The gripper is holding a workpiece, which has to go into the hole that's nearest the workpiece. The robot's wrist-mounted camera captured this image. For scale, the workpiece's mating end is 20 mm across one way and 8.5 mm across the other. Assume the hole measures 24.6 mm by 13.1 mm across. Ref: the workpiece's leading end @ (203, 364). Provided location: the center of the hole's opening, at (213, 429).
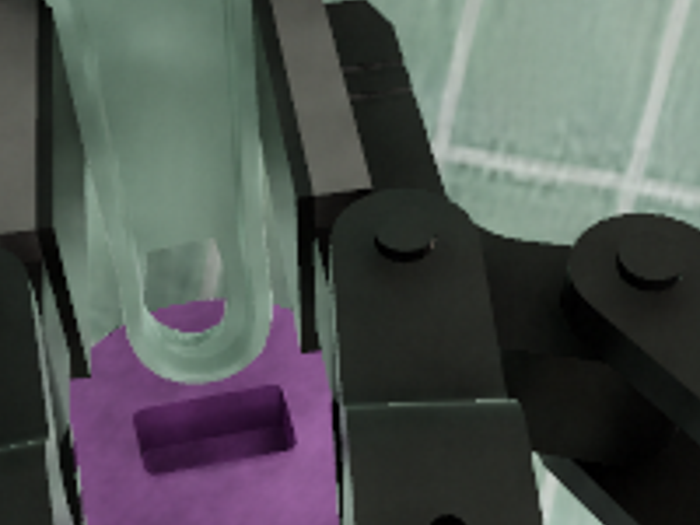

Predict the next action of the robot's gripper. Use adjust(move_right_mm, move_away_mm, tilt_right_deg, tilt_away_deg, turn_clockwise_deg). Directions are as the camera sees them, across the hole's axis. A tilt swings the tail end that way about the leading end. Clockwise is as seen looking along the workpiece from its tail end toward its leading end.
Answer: adjust(0.2, 0.0, 0, 3, -5)
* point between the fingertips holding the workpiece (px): (163, 85)
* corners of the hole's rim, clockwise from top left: (131, 410), (281, 382), (298, 448), (143, 477)
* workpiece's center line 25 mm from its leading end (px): (187, 255)
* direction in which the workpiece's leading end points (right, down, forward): [0.13, 0.59, 0.80]
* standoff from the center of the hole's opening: 16.7 mm
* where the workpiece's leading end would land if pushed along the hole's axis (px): (211, 429)
